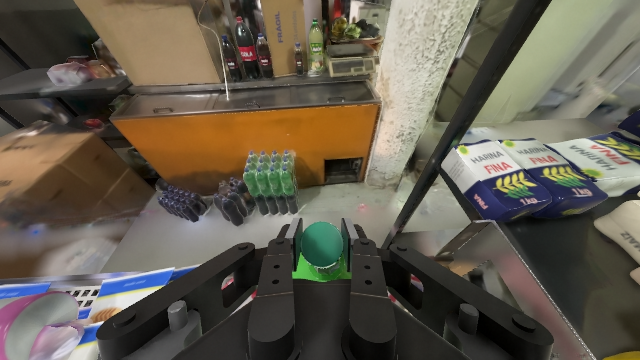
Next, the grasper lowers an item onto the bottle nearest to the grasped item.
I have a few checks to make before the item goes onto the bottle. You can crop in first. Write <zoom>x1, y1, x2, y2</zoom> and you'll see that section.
<zoom>270, 200, 370, 300</zoom>
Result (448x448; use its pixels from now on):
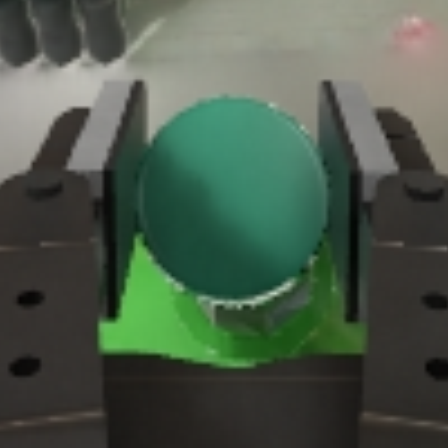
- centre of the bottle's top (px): (251, 243)
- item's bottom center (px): (232, 205)
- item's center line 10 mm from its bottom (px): (232, 198)
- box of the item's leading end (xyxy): [139, 113, 325, 307]
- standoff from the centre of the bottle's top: 21.9 mm
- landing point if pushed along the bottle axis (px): (233, 255)
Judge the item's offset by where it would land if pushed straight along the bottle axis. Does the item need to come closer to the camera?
No.
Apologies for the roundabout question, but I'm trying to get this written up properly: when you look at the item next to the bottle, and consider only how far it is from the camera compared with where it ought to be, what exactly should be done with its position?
Move it farther from the camera
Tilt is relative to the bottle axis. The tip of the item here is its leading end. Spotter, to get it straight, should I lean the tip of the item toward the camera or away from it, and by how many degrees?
Toward the camera, 17°
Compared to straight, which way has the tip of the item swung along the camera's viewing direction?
Away from the camera
